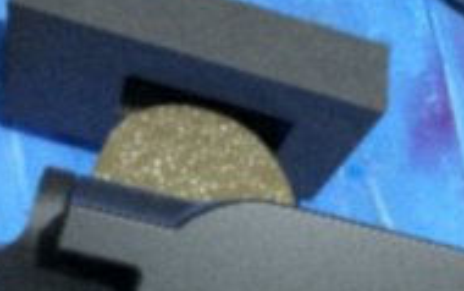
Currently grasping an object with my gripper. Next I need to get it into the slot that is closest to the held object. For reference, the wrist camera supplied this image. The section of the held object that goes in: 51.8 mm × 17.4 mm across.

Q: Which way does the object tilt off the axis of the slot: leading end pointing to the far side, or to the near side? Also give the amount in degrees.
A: Far side, 3.7°

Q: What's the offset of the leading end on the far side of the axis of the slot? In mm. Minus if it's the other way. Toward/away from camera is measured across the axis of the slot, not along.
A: -1.6
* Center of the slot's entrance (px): x=203, y=117
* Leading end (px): x=201, y=124
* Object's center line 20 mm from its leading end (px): x=191, y=173
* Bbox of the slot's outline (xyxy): [115, 73, 296, 158]
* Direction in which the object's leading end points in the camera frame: [0.17, -0.78, 0.60]
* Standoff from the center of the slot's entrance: 3.9 mm
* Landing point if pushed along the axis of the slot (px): x=203, y=114
